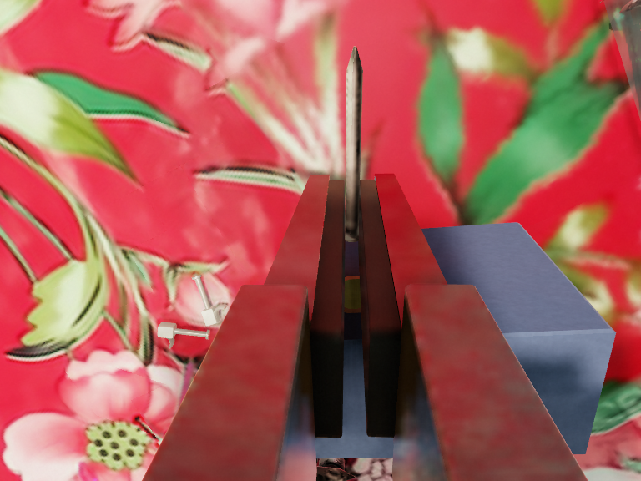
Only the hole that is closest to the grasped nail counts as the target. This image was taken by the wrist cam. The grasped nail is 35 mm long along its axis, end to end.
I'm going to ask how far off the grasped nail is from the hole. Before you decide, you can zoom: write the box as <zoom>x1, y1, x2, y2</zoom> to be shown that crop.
<zoom>200, 70, 520, 390</zoom>
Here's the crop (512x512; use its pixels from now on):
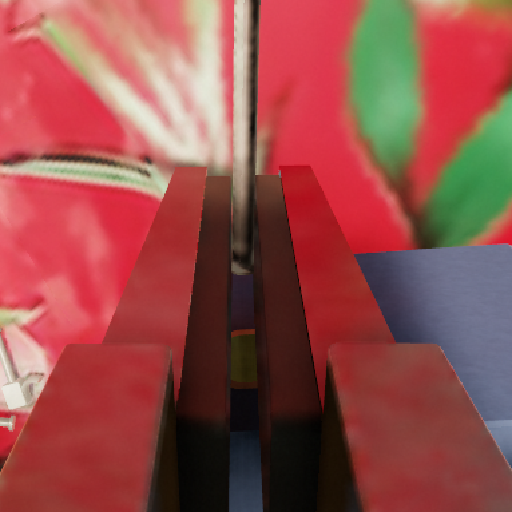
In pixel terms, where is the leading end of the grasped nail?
(242, 266)
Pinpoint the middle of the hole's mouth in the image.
(250, 356)
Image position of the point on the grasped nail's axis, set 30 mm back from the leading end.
(247, 12)
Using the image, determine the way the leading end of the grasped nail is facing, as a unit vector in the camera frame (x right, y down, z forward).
[0.02, 0.84, 0.54]
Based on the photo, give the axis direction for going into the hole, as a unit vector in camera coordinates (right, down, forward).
[0.10, 0.89, 0.44]
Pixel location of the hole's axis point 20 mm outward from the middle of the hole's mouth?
(238, 196)
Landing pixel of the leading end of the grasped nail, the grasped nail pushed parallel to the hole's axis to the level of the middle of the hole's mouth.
(246, 321)
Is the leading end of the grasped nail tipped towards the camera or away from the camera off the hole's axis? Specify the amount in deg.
Away, 6°
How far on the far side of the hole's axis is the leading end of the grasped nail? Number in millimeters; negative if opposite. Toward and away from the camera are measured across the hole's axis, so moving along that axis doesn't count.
+8.3
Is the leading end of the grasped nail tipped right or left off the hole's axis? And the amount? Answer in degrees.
Left, 5°
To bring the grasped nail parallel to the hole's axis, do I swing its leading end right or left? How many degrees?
Right, 5°
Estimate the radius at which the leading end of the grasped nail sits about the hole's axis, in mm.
8.3 mm
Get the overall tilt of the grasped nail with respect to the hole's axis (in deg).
8°
